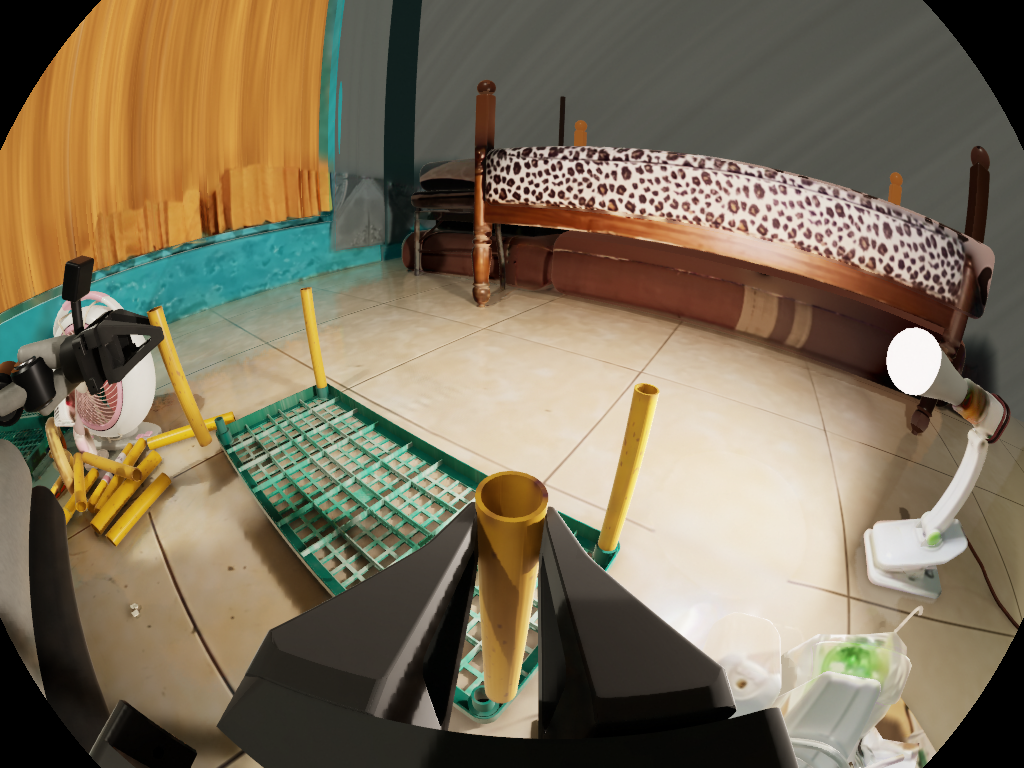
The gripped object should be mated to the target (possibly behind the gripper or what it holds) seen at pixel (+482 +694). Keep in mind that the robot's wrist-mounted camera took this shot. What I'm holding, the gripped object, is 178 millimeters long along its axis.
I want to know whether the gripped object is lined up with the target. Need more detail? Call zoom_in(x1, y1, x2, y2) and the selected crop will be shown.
zoom_in(430, 630, 540, 740)
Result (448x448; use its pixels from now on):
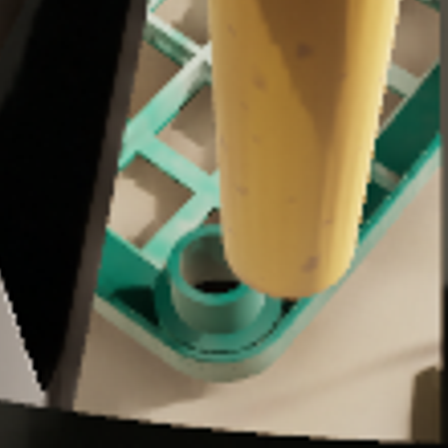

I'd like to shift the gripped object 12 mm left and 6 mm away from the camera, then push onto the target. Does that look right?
Yes. It's already straight, so go ahead.

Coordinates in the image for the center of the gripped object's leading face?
(288, 242)

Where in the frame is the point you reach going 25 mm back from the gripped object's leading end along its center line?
(291, 195)

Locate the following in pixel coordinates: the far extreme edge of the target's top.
(213, 224)

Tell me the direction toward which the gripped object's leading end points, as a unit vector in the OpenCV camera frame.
[-0.04, 0.88, 0.48]

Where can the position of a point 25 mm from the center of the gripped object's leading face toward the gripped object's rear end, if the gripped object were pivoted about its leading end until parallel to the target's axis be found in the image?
(290, 192)

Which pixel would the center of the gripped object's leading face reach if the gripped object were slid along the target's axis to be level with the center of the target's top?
(287, 295)
